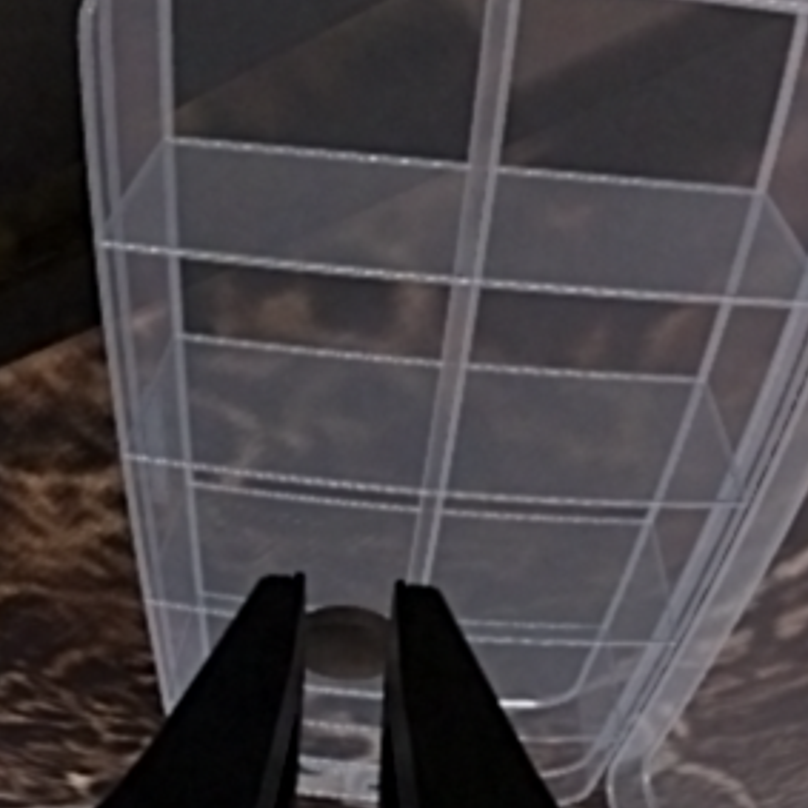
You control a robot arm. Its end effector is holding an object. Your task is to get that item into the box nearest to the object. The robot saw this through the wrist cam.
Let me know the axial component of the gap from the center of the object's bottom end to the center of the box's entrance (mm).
0.7 mm

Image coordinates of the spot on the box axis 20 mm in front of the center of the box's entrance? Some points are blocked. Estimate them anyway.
(248, 718)

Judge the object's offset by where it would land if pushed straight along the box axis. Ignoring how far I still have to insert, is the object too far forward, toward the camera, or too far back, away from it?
It's too far back.

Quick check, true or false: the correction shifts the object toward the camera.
True

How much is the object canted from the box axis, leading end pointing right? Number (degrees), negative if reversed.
-2

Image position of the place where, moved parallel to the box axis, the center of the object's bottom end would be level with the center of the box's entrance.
(348, 621)

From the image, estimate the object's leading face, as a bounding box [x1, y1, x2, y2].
[294, 596, 401, 654]

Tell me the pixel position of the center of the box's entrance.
(279, 556)

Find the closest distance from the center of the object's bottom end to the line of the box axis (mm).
13.3 mm
